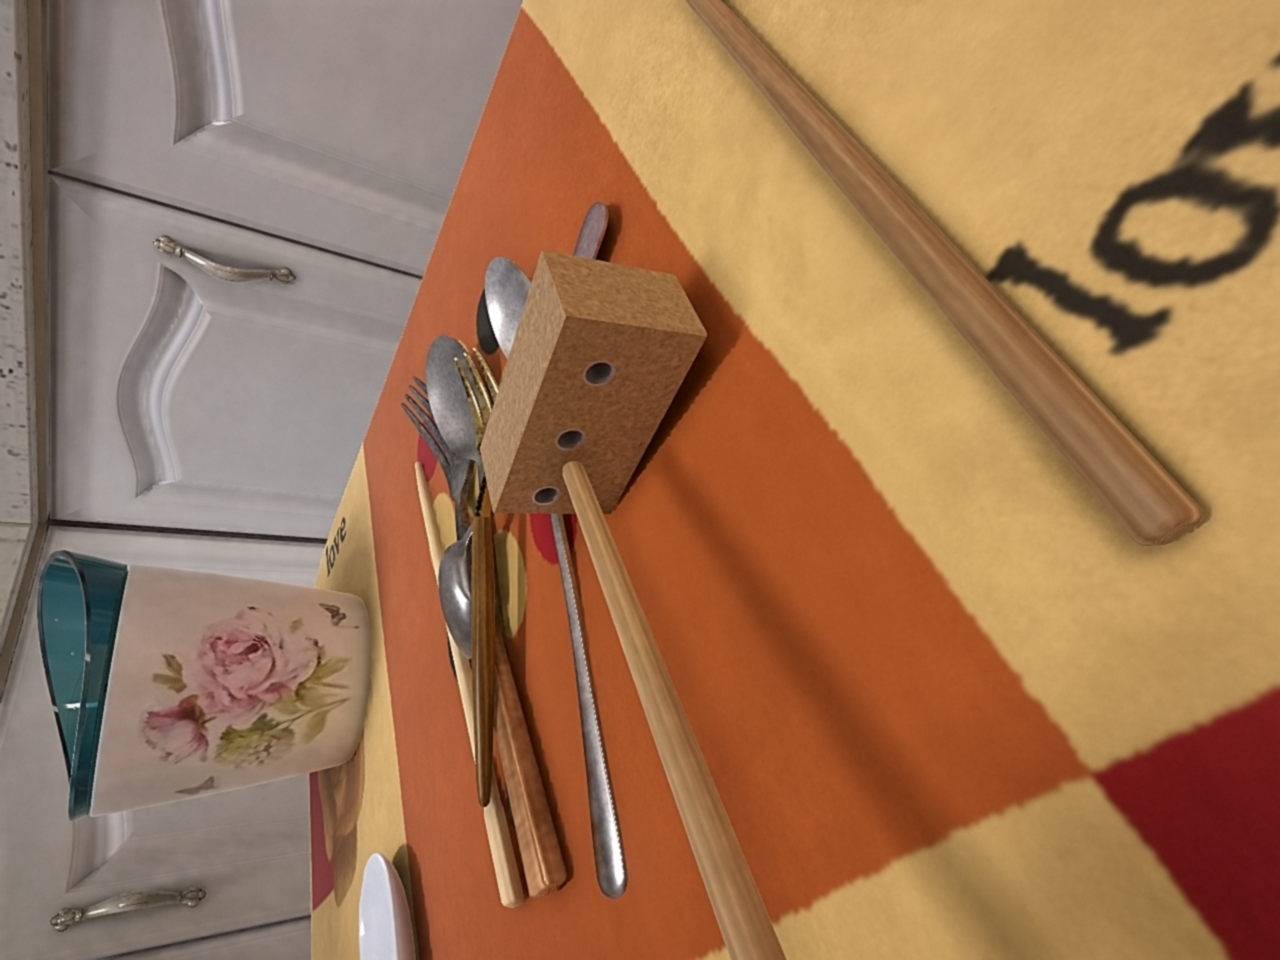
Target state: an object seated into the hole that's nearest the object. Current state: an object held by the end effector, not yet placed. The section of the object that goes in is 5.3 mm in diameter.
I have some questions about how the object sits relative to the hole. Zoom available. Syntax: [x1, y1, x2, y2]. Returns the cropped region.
[490, 380, 690, 580]
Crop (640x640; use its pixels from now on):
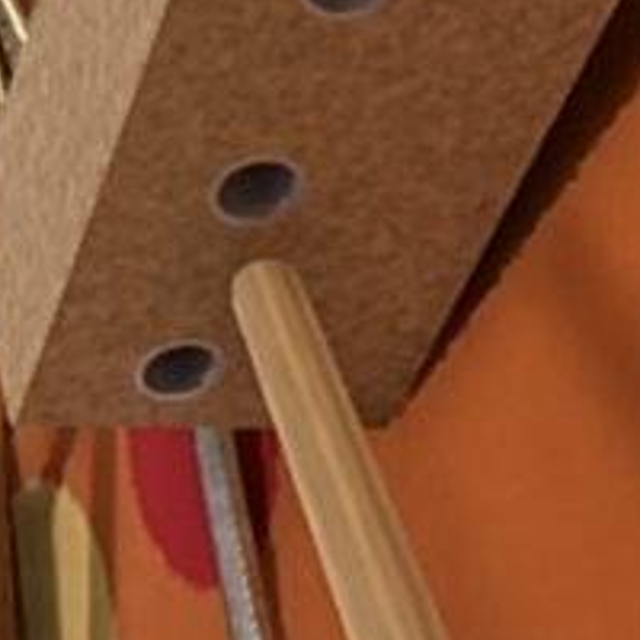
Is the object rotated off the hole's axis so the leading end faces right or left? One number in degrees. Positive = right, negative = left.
-2
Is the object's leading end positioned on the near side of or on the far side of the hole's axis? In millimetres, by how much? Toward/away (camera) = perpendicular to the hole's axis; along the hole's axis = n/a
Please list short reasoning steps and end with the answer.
Leading end at [262, 281], hole at [257, 190]
Gap along the axis ≈ 5.6 mm
Pushed straight in, it lands at [245, 226]
Its miss has a component of 30.4 px to the far side
Scale that way ≈ 8.8 px/mm
Offset = 30.4 / 8.8 = 3.5 mm
Answer: far side, 3.5 mm
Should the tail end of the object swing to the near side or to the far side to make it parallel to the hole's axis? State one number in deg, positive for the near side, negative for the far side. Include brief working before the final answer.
If it were straight, the object would be seen about 51° from end-on
It's seen about 40° from end-on
Its tail end leans 51 - 40 = 11° to the near side, so its leading end points to the far side
Answer: -11
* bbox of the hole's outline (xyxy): [216, 161, 298, 219]
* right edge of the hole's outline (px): [297, 178]
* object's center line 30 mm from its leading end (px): [369, 561]
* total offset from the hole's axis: 3.8 mm
